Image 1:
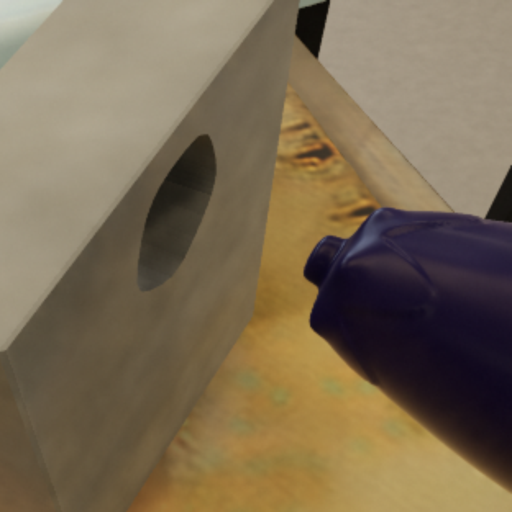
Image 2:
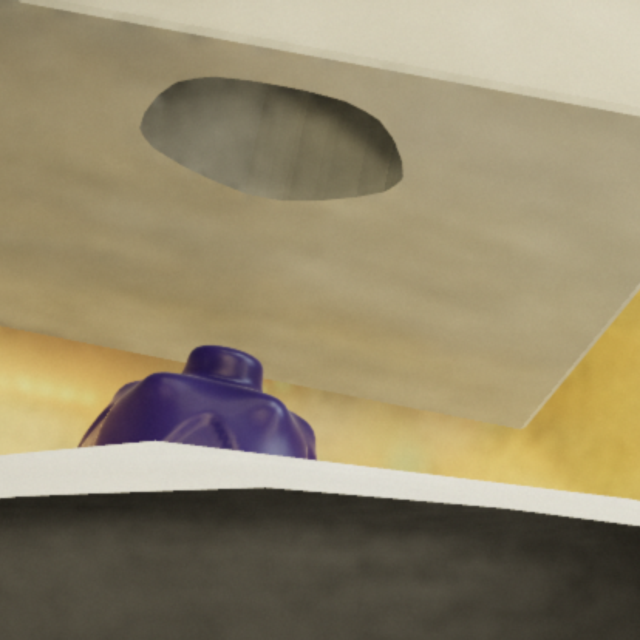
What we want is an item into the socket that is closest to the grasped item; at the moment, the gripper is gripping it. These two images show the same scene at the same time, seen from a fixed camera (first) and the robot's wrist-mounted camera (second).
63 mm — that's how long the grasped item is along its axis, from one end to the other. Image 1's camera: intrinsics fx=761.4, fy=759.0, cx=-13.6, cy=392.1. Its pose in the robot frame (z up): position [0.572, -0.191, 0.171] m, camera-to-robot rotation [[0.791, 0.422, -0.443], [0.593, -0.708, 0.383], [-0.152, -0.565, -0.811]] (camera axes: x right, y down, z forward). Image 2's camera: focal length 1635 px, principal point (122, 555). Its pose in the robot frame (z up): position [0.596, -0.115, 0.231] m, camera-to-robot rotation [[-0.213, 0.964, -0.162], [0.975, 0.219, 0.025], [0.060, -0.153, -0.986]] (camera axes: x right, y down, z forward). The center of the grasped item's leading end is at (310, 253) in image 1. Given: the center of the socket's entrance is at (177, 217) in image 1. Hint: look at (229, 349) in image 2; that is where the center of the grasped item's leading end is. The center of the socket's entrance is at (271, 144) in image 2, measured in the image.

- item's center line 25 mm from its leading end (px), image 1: (485, 332)
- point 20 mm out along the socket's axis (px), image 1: (298, 259)
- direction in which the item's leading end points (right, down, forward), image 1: [-0.80, -0.49, 0.35]
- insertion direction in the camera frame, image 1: [-0.79, -0.42, 0.44]
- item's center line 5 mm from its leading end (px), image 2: (217, 401)
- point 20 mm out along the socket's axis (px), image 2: (229, 339)
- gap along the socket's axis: 21.5 mm
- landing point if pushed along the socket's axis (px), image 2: (275, 136)
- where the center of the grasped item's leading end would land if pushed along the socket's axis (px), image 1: (178, 208)
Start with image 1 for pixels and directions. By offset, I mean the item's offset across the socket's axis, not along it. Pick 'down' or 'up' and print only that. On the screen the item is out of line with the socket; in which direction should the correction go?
down
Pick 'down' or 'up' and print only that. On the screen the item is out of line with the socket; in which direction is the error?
up
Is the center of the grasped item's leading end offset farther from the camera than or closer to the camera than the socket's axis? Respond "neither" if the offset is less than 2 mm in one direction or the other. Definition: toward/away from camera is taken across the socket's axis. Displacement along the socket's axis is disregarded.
neither
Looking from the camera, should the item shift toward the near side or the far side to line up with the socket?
Far side
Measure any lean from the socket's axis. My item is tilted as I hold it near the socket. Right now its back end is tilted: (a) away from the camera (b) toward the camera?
a
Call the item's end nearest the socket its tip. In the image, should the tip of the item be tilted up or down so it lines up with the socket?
down
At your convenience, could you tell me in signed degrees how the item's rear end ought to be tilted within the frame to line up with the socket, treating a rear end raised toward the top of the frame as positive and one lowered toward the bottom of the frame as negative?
+5°
